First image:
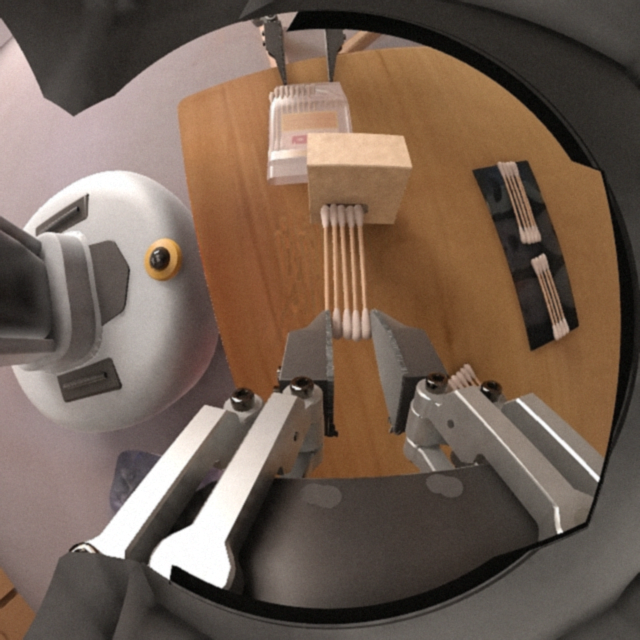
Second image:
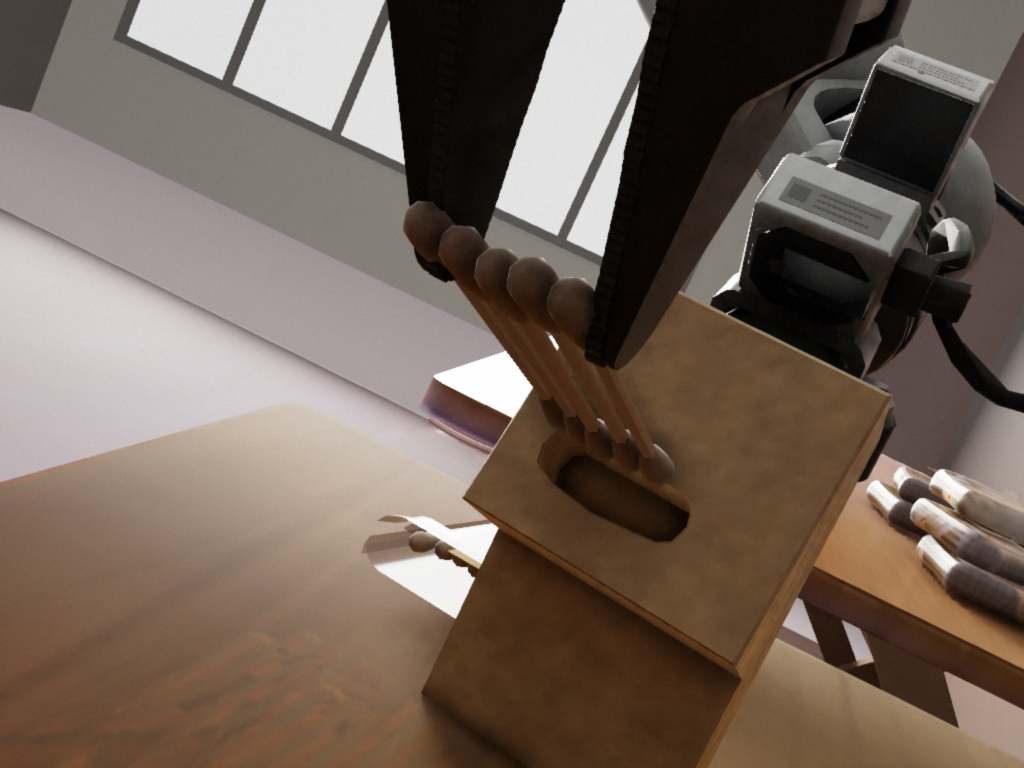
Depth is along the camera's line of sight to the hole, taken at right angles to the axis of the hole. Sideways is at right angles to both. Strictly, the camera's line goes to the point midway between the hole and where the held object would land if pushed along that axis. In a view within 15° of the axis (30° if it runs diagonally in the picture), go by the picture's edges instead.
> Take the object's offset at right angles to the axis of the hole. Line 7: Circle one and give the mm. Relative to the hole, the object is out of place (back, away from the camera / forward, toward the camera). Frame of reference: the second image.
Back, away from the camera, 4.4 mm
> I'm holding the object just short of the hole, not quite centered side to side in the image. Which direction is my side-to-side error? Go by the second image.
Rightward.
